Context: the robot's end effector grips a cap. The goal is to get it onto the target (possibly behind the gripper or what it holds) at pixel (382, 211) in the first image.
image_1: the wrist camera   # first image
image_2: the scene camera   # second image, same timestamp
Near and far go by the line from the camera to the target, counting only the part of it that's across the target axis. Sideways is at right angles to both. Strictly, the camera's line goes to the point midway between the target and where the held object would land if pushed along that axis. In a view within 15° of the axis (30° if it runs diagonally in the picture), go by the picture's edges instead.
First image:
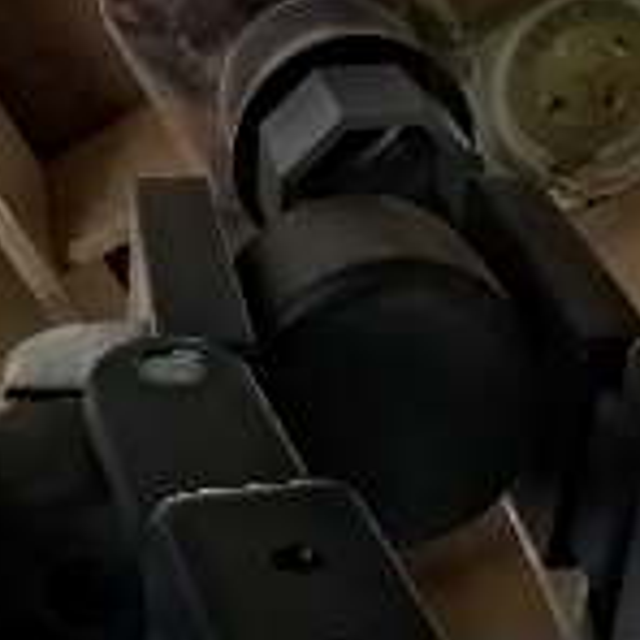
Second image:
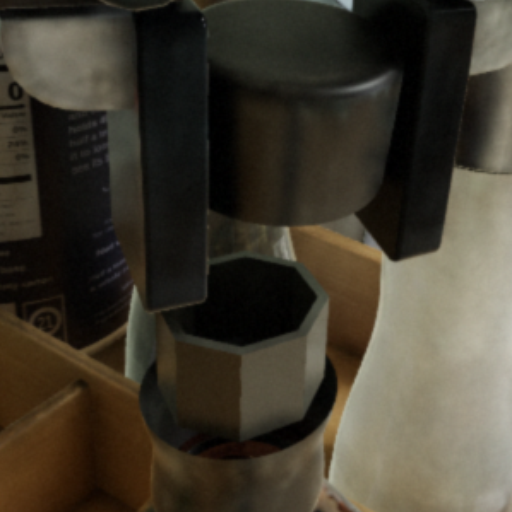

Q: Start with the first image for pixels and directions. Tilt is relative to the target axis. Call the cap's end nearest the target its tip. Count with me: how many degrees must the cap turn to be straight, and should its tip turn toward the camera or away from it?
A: 5.0 degrees, toward the camera.
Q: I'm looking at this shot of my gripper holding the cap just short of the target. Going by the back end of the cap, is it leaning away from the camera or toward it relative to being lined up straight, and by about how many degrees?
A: Toward the camera, 5.0°
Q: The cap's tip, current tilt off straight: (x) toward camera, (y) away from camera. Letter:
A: y
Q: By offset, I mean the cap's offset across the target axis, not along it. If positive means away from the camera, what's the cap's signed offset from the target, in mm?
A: +1.1 mm
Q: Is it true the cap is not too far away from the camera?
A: No
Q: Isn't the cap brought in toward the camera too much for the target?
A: No
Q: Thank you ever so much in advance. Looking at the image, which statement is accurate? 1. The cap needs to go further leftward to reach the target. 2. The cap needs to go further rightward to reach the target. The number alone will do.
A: 2
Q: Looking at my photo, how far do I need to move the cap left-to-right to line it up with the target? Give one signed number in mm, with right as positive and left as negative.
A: +7.7 mm
